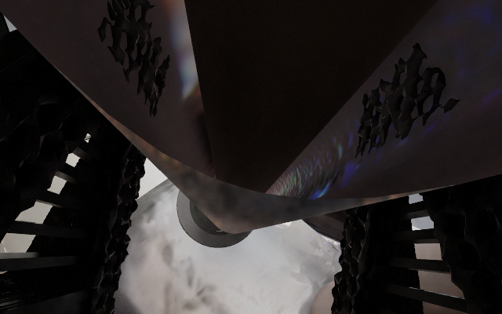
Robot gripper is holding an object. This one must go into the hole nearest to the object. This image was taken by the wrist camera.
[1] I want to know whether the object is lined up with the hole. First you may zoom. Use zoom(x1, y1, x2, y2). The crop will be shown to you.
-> zoom(130, 120, 320, 310)
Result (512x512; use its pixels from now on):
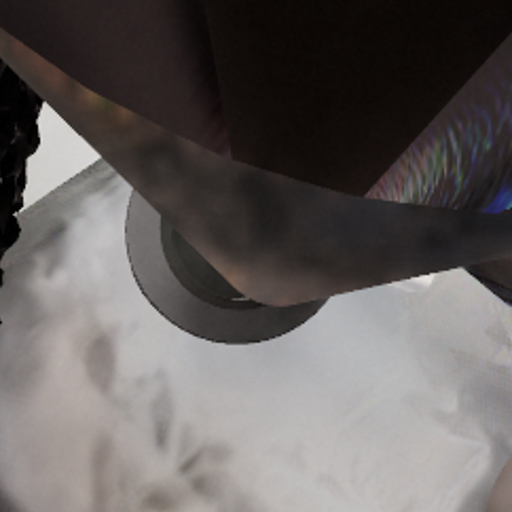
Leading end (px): [281, 234]
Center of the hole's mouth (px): [242, 224]
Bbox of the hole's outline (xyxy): [170, 153, 312, 299]
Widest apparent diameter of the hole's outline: 147 px
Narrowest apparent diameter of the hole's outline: 142 px
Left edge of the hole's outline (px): [168, 223]
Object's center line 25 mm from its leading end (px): [283, 227]
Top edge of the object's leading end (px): [282, 167]
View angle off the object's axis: 6°
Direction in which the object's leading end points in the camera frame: [-0.09, 0.29, 0.95]
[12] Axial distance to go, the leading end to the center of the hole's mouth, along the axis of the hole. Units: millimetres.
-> Hard to tell when looking along the axis: probably 0 to 11 mm. A side view would settle it.
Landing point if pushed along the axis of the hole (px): [280, 235]
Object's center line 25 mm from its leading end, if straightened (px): [291, 229]
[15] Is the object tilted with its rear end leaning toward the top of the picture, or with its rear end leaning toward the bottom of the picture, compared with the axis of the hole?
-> Up
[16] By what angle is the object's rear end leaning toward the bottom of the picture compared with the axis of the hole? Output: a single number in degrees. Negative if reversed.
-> -2
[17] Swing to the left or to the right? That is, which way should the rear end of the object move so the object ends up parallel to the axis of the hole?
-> Right
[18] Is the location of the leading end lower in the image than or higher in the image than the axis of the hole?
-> Lower
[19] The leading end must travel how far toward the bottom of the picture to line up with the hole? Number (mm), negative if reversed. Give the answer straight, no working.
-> -3.9
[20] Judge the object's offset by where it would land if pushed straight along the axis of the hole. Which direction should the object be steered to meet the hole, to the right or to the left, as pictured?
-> It should be steered to the left.
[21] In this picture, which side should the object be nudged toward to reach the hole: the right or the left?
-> It should be nudged toward the left.
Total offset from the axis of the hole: 15.4 mm
